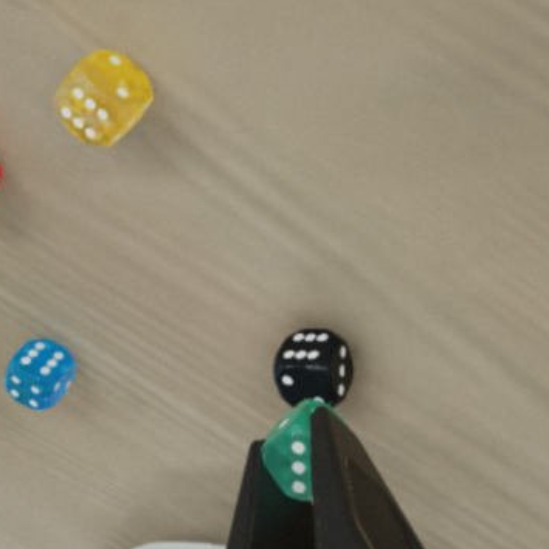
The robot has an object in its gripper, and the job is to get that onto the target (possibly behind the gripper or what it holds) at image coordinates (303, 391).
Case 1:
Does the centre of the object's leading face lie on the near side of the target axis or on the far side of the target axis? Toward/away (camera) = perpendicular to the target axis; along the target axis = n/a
near side
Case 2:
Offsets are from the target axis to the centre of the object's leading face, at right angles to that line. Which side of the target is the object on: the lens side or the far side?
the lens side
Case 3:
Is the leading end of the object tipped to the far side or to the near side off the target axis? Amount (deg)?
far side, 20°
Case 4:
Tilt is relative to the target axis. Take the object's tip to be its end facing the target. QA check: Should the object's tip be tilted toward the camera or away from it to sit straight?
The tip should be tilted 20° toward the camera.
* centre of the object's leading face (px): (315, 431)
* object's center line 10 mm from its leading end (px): (303, 456)
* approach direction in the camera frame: [0.33, -0.53, 0.78]
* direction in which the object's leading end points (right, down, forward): [0.22, -0.24, 0.95]
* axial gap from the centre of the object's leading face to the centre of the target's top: 11.0 mm
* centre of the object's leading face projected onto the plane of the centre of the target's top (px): (333, 394)
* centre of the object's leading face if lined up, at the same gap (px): (284, 427)
